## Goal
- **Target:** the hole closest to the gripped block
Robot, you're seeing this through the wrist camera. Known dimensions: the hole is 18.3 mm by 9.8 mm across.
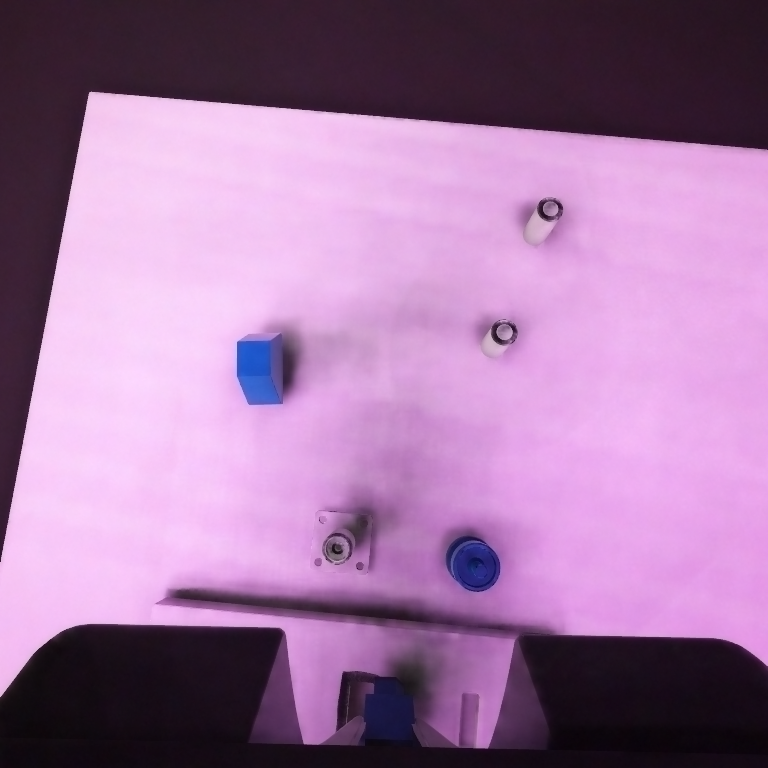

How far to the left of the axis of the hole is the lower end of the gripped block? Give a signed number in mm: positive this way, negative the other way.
-6.5
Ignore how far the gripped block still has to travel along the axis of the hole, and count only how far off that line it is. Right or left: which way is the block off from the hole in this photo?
It's off to the right.
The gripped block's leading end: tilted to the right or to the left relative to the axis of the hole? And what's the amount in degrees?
0°
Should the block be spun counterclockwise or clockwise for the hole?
Clockwise
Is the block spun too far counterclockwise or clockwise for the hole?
Counterclockwise
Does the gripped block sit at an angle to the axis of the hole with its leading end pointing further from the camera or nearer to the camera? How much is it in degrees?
15° nearer
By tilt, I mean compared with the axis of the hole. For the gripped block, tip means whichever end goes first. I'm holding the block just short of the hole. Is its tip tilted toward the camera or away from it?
Toward the camera.
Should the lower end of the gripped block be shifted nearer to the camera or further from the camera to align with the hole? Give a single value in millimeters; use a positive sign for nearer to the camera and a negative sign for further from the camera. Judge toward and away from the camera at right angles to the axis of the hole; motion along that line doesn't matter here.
-4.6
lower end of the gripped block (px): (388, 705)
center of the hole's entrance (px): (364, 717)
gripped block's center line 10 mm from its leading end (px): (388, 731)
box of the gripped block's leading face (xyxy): [373, 676, 403, 734]
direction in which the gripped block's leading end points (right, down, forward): [0.01, -0.10, 0.99]
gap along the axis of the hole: 3.9 mm
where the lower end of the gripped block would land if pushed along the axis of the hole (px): (388, 700)
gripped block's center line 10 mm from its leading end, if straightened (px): (388, 721)
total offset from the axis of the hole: 8.0 mm
